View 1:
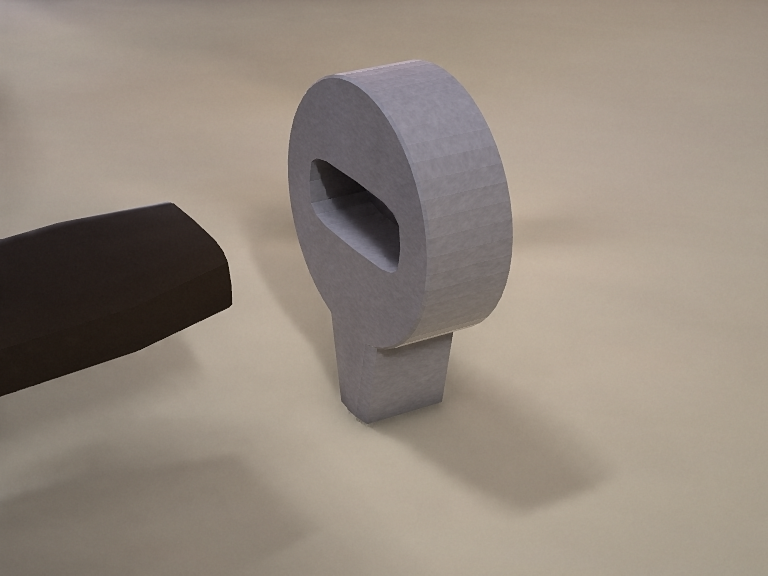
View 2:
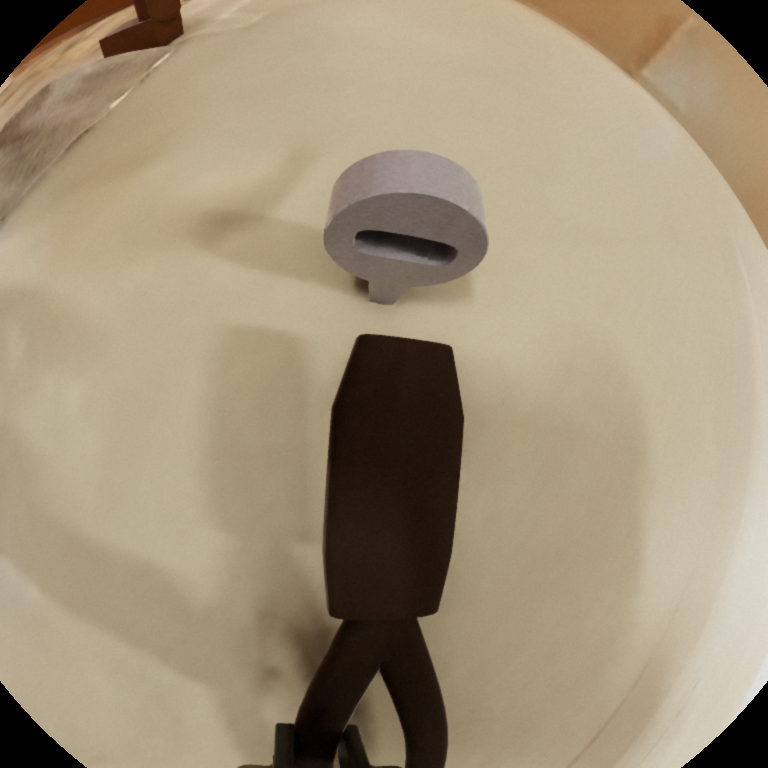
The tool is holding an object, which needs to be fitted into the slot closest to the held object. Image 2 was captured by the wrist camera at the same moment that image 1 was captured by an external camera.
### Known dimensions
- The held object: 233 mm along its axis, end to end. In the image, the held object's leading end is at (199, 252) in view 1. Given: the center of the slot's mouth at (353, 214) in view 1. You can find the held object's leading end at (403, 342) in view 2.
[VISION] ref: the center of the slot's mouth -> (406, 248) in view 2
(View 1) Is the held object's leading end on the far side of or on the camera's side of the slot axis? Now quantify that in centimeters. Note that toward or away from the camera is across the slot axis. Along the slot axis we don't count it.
0.0 cm

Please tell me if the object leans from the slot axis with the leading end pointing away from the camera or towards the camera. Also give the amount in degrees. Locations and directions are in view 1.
Towards, 1.1 deg

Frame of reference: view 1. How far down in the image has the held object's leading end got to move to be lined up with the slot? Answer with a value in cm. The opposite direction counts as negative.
-0.1

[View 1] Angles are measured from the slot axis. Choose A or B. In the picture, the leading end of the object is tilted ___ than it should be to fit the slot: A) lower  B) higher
B

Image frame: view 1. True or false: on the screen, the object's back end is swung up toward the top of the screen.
False
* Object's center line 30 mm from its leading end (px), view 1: (48, 302)
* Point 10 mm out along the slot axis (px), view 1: (307, 224)
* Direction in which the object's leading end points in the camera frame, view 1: [0.84, -0.30, 0.45]
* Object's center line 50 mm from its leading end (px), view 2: (395, 515)
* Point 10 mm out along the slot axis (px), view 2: (405, 274)
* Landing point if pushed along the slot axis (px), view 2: (406, 249)
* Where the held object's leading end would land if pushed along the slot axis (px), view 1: (353, 217)

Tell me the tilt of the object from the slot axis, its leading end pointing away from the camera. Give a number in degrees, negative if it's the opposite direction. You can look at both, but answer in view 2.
-4.9
